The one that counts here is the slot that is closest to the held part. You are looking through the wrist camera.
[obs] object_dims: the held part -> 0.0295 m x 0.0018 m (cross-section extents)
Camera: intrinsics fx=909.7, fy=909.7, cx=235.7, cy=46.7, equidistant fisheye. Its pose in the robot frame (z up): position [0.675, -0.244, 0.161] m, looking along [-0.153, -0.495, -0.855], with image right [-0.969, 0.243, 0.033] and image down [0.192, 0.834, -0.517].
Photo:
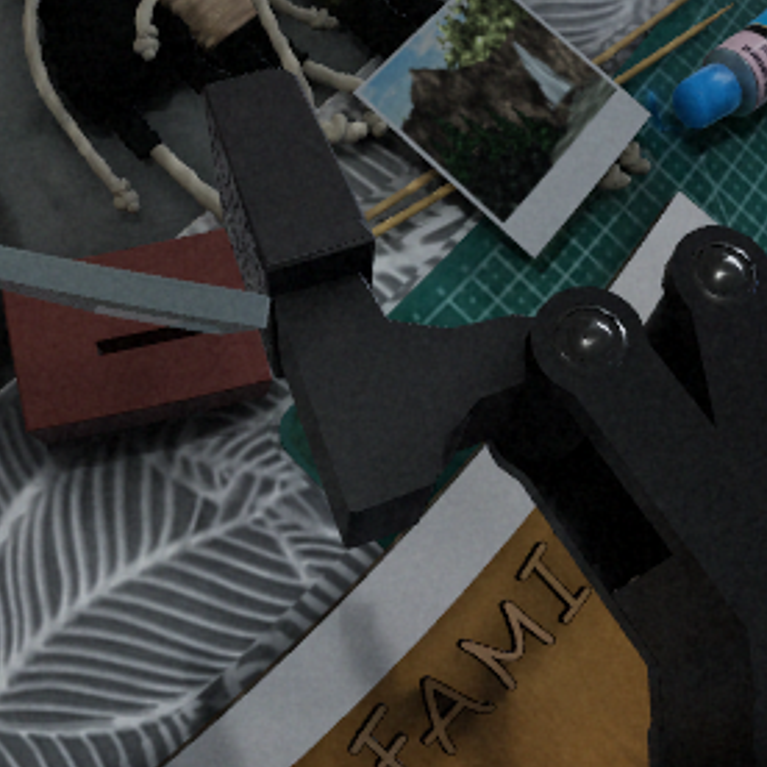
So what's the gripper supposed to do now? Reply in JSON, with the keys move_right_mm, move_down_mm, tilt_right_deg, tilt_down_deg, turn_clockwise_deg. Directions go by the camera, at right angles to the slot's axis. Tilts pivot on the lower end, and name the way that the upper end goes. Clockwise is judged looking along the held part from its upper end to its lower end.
{"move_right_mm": 0.3, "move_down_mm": 2.4, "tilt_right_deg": 0, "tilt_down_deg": -13, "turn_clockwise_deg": -23}

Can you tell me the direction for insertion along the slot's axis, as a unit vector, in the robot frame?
[0.00, 0.00, -1.00]

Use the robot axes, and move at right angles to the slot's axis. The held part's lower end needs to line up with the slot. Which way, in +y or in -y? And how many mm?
+y, 2 mm

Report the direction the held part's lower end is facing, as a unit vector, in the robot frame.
[-0.05, -0.22, -0.97]

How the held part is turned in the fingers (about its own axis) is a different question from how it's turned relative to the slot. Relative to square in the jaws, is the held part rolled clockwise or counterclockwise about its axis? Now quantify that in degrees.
clockwise, 25°

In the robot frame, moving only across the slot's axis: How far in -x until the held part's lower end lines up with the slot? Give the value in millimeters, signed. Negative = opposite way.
0
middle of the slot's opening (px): (160, 335)
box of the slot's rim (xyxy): [95, 314, 226, 355]
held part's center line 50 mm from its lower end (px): (144, 315)
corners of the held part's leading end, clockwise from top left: (99, 306), (219, 327), (218, 334), (98, 313)
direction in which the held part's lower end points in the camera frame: [-0.03, 0.31, 0.95]
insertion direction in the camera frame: [-0.03, 0.52, 0.86]
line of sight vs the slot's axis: 13°
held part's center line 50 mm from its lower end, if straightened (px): (146, 255)
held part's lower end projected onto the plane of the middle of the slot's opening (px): (159, 325)
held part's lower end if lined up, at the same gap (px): (159, 330)
